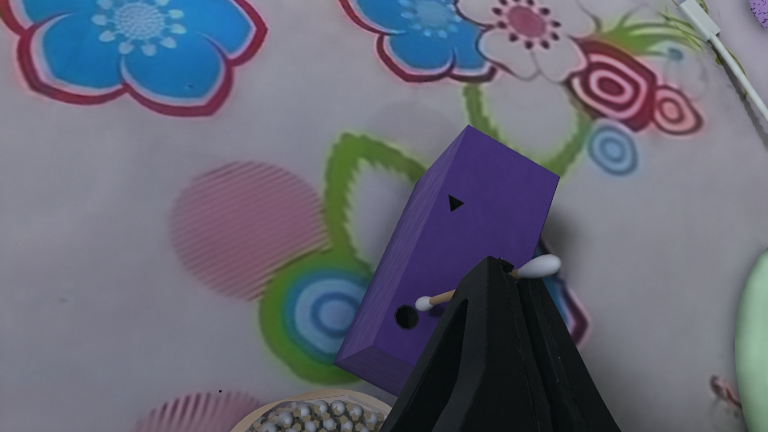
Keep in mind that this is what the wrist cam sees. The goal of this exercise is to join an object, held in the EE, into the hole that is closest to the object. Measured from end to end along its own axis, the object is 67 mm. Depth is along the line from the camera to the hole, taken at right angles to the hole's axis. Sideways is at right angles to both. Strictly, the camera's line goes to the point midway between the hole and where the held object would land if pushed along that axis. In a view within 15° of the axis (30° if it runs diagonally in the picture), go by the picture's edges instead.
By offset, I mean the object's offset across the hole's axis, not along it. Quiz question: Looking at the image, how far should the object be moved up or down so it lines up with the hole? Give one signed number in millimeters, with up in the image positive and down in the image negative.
-1.2 mm
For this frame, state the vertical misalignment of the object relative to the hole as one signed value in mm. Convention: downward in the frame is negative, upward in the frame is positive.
+1.2 mm
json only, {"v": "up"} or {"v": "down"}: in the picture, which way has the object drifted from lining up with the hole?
{"v": "up"}
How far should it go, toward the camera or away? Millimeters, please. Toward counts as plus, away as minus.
+2.1 mm
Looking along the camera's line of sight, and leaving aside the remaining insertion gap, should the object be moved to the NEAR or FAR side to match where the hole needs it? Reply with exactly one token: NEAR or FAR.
NEAR
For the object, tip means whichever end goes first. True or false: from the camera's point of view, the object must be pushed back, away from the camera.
False
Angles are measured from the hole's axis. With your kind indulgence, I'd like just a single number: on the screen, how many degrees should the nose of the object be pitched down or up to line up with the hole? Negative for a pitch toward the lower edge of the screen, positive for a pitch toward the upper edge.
-5°
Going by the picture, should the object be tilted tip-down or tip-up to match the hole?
tip-down
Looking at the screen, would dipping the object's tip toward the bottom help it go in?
Yes
